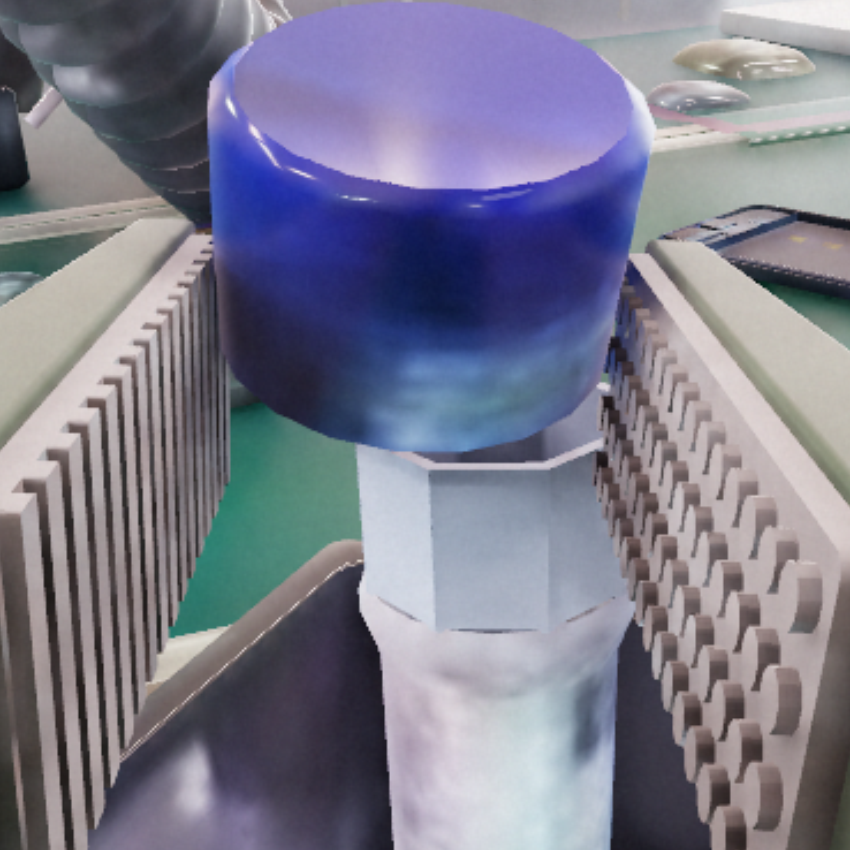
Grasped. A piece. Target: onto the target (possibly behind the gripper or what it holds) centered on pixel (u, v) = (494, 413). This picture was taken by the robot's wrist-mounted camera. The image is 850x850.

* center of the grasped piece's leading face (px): (413, 326)
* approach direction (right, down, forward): [0.05, 0.86, 0.52]
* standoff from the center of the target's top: 13.9 mm
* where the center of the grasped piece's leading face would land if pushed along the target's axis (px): (419, 470)
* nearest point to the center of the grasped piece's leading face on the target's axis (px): (492, 277)
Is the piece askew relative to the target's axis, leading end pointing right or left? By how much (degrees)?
7° left
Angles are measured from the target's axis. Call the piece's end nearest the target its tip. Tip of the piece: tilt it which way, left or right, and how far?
7° to the right
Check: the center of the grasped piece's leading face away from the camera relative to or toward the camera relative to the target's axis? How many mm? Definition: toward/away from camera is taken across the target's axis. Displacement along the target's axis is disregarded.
13.2 mm toward
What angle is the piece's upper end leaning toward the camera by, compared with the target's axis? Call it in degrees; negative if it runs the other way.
16
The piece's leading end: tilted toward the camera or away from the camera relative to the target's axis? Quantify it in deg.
16° away
